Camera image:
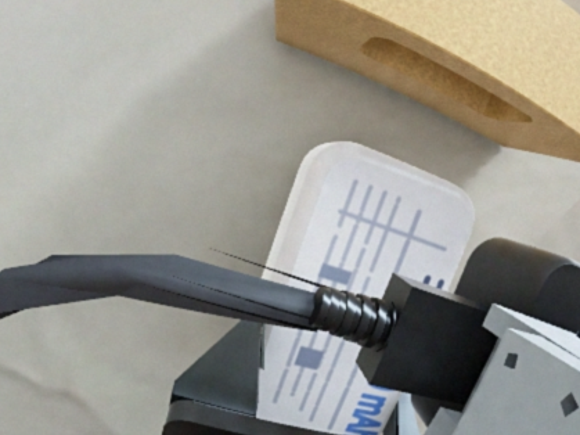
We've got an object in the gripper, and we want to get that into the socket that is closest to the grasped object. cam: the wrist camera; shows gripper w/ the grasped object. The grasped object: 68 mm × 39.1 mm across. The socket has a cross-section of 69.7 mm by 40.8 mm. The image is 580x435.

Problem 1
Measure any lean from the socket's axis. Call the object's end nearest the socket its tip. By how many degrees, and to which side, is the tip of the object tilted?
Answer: 3° to the left
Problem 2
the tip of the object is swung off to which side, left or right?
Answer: left
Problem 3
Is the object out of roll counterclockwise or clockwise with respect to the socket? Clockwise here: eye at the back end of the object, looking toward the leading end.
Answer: clockwise
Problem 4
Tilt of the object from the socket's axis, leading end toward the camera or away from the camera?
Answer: away
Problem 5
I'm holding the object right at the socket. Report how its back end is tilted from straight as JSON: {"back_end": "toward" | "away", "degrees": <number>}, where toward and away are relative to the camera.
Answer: {"back_end": "toward", "degrees": 5}
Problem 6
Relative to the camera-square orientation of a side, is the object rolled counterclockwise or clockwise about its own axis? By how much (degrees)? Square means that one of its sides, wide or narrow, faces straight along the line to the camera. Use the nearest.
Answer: clockwise, 19°
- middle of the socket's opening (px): [445, 82]
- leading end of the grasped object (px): [398, 162]
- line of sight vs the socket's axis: 77°
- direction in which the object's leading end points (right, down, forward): [0.34, -0.92, -0.17]
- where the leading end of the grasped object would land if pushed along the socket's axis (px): [434, 77]
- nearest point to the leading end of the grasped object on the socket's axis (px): [408, 167]
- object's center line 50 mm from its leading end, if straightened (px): [348, 276]
